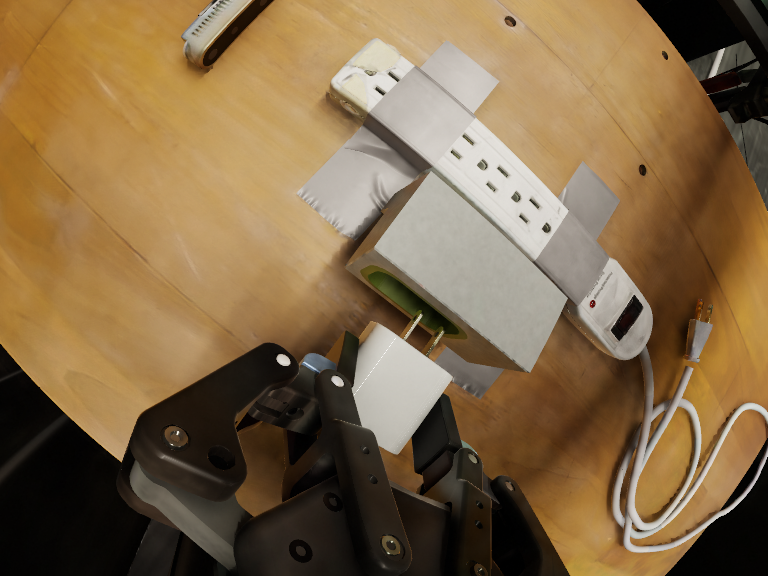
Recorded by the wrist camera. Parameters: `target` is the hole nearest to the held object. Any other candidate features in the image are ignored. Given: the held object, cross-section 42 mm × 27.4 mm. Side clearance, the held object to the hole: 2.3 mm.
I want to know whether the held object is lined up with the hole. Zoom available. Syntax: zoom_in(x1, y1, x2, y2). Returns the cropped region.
zoom_in(310, 280, 540, 510)
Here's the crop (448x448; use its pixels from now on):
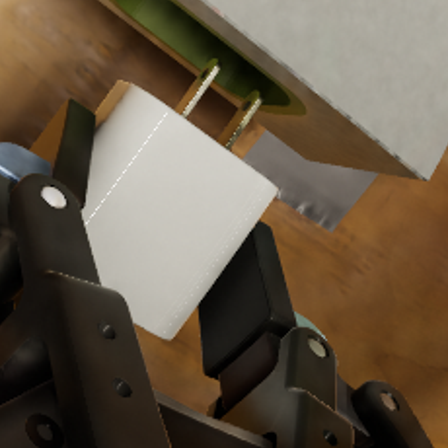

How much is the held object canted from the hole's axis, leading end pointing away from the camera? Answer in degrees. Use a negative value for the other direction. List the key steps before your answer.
If it were straight, the held object would be seen about 76° from end-on
It's seen about 81° from end-on
Its tail end leans 81 - 76 = 5° farther from the camera, so its leading end points closer to the camera
=> -5

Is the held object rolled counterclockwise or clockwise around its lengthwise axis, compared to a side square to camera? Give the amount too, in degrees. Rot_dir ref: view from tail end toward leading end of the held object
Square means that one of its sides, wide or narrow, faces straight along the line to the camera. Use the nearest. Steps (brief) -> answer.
Across its leading end, its midline runs from (215, 58) to (261, 94)
Square to the camera, that would run from (213, 58) to (264, 93)
So it's rolled about 20° clockwise
=> clockwise, 20°

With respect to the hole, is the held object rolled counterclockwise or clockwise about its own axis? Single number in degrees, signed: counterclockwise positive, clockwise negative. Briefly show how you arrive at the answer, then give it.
Across its leading end, its midline runs from (215, 58) to (261, 94)
Matched to the hole, that would run from (215, 58) to (261, 94)
So it's rolled about 0°
=> 0

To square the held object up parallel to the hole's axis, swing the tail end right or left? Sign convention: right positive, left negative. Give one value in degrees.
1
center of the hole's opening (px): (199, 48)
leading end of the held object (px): (238, 76)
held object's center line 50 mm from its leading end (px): (111, 257)
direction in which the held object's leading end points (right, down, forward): [0.58, -0.80, 0.16]
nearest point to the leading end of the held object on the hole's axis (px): (197, 51)
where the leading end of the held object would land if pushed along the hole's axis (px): (241, 72)
